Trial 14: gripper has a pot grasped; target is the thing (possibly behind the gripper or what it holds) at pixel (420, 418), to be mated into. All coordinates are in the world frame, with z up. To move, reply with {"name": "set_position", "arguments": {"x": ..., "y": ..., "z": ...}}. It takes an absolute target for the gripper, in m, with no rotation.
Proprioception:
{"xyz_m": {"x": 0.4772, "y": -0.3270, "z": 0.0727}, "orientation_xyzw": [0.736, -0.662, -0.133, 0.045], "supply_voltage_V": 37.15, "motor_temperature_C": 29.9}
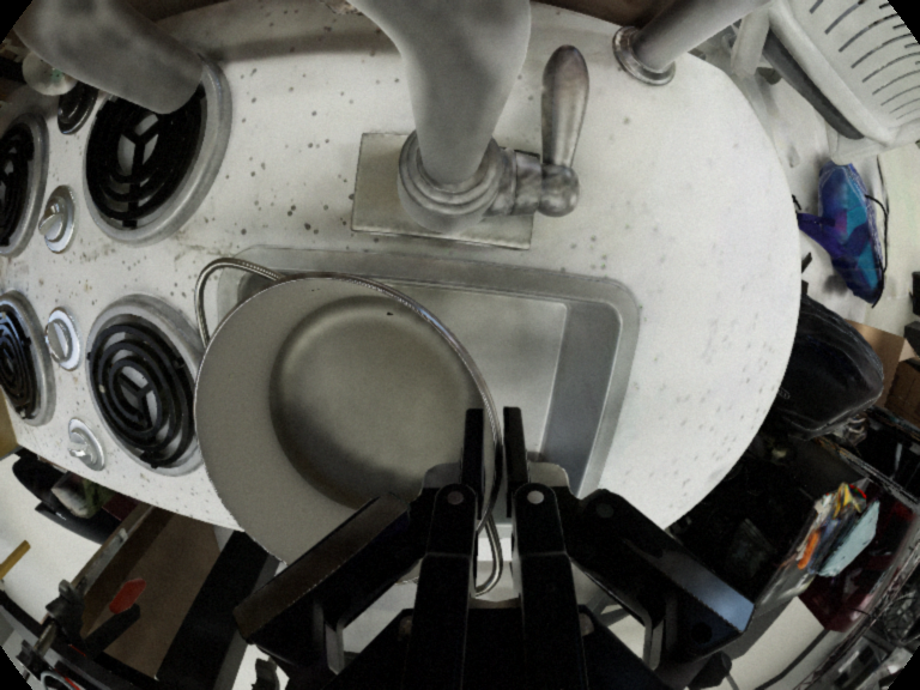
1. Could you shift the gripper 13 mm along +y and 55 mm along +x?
{"name": "set_position", "arguments": {"x": 0.5322, "y": -0.3140, "z": 0.0727}}
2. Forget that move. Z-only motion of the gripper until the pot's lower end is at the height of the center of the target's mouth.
{"name": "set_position", "arguments": {"x": 0.4772, "y": -0.3270, "z": 0.0491}}
